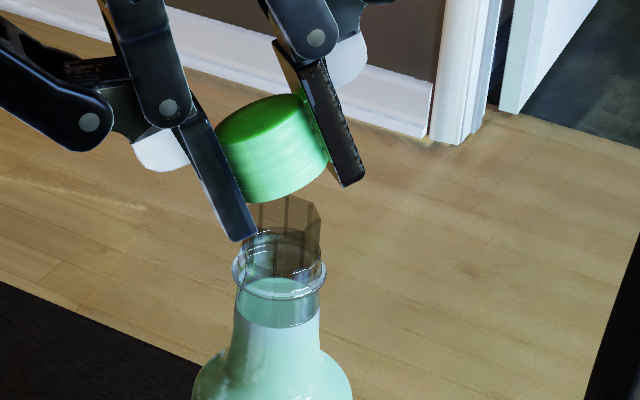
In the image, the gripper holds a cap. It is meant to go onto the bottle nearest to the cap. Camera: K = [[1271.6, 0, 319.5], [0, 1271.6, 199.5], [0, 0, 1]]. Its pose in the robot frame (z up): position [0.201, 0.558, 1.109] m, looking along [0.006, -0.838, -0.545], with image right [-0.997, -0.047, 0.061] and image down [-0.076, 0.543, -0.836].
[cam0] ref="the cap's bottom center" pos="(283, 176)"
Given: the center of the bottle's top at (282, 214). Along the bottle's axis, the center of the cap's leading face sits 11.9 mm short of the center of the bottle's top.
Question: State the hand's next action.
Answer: Swing the cap's tail end 25.9 degrees to the right and 7.9 degrees toward the viewer, pivoting on its bottom. Then guide it straight on.
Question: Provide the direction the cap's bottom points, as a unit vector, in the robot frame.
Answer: [-0.44, 0.10, -0.89]
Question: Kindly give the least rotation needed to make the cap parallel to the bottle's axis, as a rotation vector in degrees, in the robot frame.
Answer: [-6, -26, 0]
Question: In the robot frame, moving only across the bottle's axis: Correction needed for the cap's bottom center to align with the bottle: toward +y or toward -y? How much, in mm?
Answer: -y, 0.2 mm
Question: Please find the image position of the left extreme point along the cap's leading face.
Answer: (237, 193)
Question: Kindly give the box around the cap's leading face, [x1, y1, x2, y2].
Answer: [237, 150, 329, 203]
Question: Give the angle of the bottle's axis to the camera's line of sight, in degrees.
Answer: 56.2 degrees
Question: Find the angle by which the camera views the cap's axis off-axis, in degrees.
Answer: 68.4 degrees
